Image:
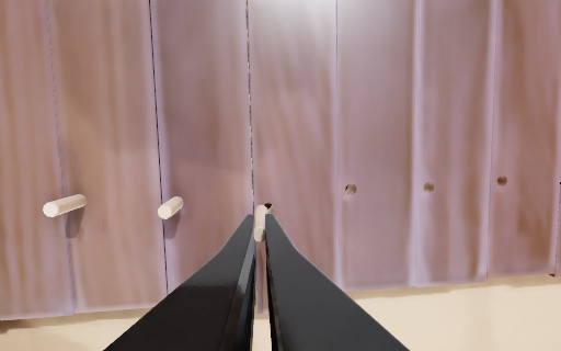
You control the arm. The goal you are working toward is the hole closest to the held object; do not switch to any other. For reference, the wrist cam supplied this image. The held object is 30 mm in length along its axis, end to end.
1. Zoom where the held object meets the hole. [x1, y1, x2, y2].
[190, 170, 300, 280]
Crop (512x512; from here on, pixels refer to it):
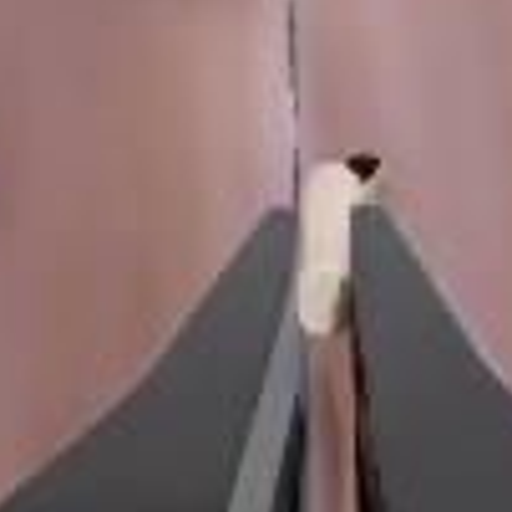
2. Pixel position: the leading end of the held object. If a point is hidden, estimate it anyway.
x=331, y=189
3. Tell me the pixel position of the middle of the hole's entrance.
x=363, y=181
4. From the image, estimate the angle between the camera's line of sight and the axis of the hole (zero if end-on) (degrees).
12 degrees
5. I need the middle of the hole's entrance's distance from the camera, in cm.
13.9 cm
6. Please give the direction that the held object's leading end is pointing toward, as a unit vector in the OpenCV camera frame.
[-0.05, -0.16, 0.99]
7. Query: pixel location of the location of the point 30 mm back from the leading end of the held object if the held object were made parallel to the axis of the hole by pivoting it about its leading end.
x=348, y=274
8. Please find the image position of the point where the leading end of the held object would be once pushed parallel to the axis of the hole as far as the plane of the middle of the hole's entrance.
x=328, y=177
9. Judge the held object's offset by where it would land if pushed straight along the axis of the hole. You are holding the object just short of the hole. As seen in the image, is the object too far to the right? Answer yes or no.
No
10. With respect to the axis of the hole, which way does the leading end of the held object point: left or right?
right
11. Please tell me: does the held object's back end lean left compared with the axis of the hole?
yes
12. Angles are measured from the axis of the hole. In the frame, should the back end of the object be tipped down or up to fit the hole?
up
